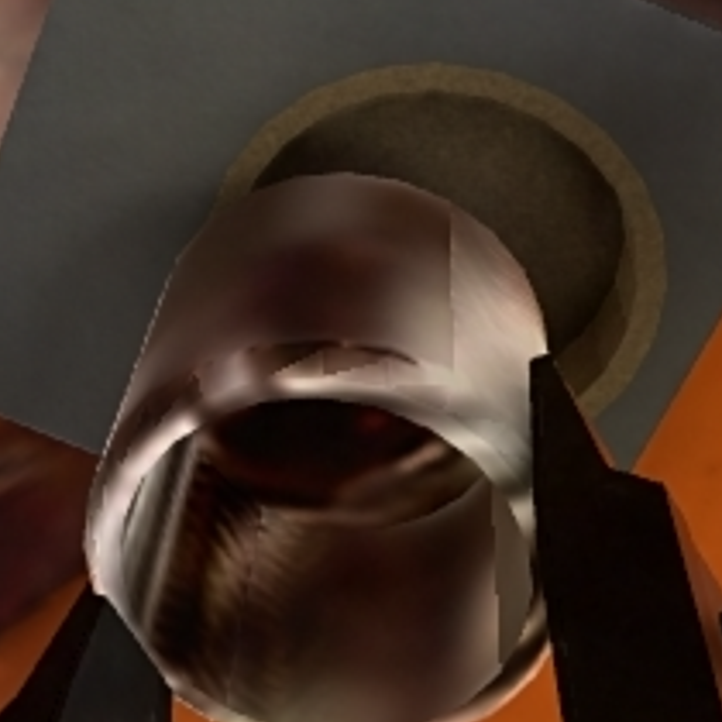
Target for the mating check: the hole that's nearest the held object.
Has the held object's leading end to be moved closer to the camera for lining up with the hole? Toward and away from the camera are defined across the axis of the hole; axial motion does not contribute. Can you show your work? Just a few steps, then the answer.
Leading end at (348, 350), hole at (430, 277)
Gap along the axis ≈ 2.8 mm
Pushed straight in, it lands at (349, 339)
Its miss has a component of 67.5 px farther from the camera
Scale that way ≈ 6.49 px/mm
Offset = 67.5 / 6.49 = 10.4 mm
=> Yes
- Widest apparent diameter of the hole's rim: 408 px
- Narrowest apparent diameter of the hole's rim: 358 px
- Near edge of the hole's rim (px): (443, 88)
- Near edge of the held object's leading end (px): (357, 172)
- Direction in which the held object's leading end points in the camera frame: [0.12, -0.33, 0.93]
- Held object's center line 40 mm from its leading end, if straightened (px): (328, 539)
